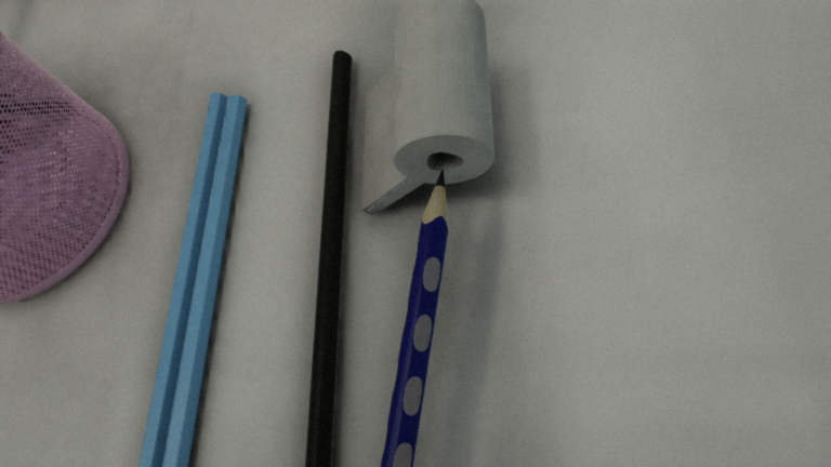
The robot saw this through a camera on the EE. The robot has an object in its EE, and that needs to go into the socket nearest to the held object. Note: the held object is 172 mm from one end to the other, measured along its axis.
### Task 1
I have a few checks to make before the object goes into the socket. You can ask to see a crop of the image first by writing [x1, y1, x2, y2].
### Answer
[370, 140, 510, 280]
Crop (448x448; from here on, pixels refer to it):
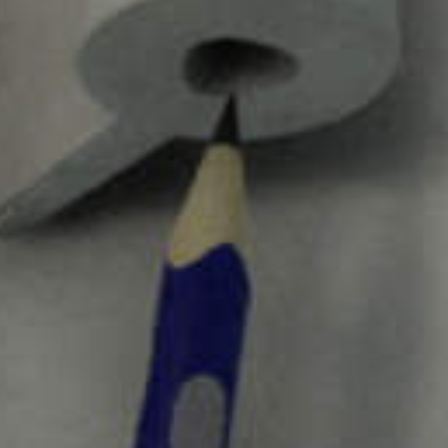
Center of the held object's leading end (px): [233, 95]
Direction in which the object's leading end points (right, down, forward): [0.16, -0.95, 0.27]

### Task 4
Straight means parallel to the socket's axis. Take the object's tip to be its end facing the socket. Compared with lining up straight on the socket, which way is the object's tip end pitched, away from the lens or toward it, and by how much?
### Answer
Toward the lens, 4°

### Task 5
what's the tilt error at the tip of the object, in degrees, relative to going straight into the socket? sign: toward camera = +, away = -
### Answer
+4°
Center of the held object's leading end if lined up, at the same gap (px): [237, 97]
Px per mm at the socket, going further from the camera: 6.1
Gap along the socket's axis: 3 mm

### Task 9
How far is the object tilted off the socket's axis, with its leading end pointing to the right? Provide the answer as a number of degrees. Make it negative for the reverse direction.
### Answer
10

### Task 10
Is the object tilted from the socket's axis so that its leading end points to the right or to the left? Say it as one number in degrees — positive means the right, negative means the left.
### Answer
10

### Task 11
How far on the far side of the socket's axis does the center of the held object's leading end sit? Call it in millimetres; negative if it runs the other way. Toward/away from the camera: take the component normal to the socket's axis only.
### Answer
0
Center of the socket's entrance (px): [236, 68]
